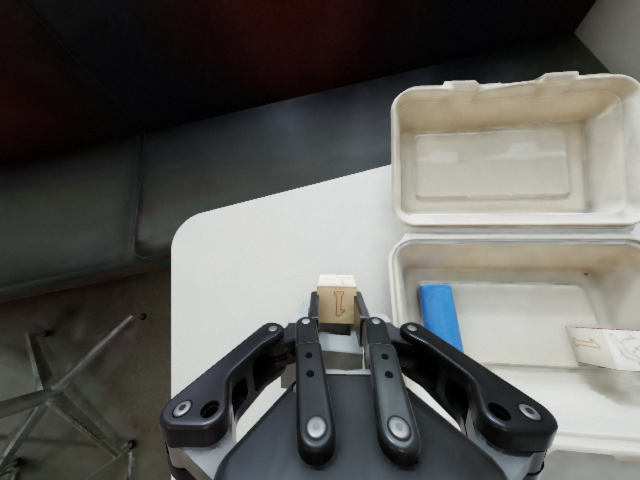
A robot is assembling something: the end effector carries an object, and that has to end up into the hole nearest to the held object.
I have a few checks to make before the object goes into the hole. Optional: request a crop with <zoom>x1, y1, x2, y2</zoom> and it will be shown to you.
<zoom>270, 280, 370, 380</zoom>
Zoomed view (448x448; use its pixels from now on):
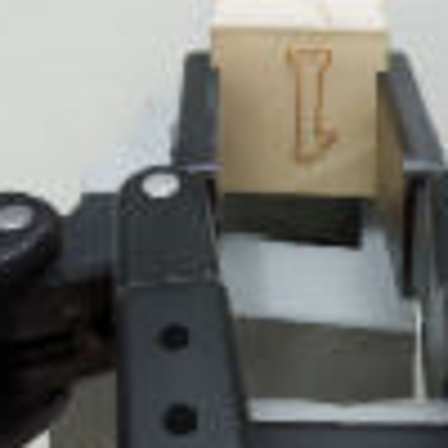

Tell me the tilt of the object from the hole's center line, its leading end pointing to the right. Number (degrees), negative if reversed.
0

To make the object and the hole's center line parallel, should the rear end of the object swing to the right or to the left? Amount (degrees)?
0 degrees

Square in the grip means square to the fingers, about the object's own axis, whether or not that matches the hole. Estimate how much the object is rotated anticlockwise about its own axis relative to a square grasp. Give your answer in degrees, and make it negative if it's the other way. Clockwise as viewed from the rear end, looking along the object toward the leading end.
-3

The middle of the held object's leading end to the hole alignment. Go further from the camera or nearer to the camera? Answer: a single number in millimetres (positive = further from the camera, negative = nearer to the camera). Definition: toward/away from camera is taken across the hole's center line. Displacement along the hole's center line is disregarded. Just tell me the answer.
-4.5

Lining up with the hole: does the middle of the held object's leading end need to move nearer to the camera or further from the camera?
Nearer

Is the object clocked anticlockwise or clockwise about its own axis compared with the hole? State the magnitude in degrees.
4 degrees anticlockwise

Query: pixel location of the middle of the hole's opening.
(276, 193)

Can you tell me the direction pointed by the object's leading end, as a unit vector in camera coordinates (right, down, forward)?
[0.01, 0.99, 0.11]

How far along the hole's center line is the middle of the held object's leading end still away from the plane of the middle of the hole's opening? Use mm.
5.3 mm

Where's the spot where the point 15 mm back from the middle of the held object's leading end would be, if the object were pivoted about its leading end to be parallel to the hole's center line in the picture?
(297, 77)

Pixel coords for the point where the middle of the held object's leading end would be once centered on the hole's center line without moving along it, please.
(276, 165)

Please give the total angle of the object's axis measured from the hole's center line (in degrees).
1
